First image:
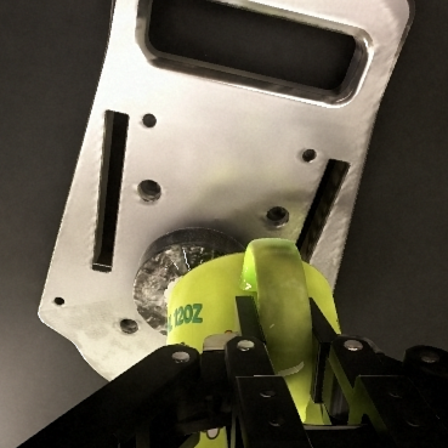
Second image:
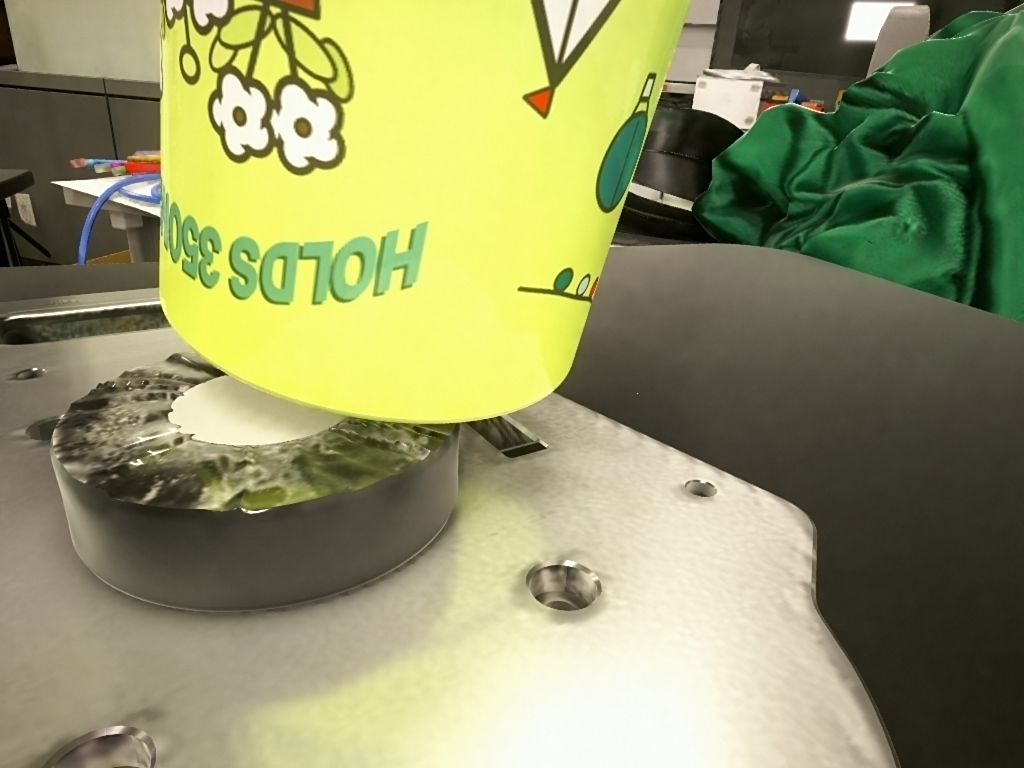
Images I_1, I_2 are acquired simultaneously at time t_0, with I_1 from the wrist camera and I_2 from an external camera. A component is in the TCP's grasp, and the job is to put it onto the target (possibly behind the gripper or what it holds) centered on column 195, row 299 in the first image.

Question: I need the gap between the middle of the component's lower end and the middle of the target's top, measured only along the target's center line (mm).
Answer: 11.3
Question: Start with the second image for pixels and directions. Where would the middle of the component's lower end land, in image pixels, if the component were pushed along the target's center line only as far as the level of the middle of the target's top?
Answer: [382, 357]
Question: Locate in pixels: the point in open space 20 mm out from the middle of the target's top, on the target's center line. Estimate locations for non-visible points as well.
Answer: [264, 298]
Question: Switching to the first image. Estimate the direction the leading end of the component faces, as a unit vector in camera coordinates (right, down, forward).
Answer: [0.00, -0.74, 0.67]
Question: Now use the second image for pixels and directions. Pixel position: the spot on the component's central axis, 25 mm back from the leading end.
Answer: [400, 197]
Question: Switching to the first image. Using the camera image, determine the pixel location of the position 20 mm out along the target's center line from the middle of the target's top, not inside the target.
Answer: [193, 324]
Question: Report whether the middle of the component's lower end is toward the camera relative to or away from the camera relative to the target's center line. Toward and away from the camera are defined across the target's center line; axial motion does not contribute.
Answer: Toward
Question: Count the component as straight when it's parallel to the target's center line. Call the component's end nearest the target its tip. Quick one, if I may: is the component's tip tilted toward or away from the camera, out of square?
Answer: Toward
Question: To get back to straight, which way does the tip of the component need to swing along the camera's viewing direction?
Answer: Away from the camera
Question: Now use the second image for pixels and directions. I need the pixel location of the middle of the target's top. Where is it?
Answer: [273, 400]
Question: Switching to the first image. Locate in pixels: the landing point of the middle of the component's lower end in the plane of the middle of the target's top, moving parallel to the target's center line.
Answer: [248, 292]
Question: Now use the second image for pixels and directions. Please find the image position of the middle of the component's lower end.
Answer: [381, 308]
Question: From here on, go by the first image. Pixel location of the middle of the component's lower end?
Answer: [249, 306]
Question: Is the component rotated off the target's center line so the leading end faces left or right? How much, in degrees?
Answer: 2.5° left
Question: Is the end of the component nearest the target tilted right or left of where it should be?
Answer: left
